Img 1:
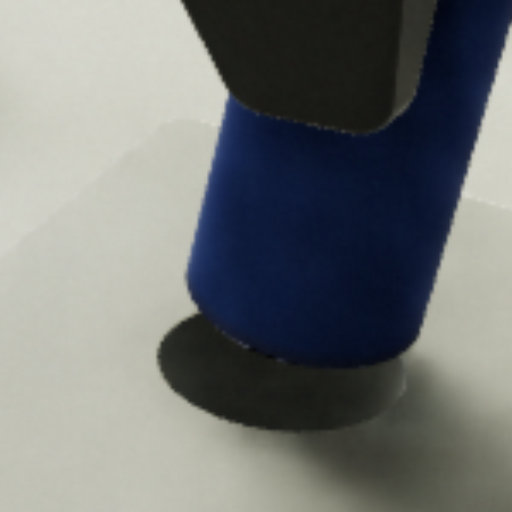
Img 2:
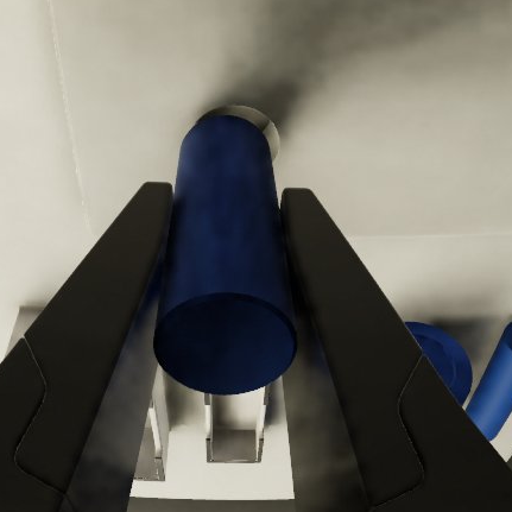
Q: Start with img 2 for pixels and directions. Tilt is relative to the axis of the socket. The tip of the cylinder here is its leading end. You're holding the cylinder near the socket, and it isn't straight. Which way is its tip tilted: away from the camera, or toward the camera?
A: away
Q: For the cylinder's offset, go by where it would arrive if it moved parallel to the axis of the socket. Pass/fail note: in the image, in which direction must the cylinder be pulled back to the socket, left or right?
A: Right
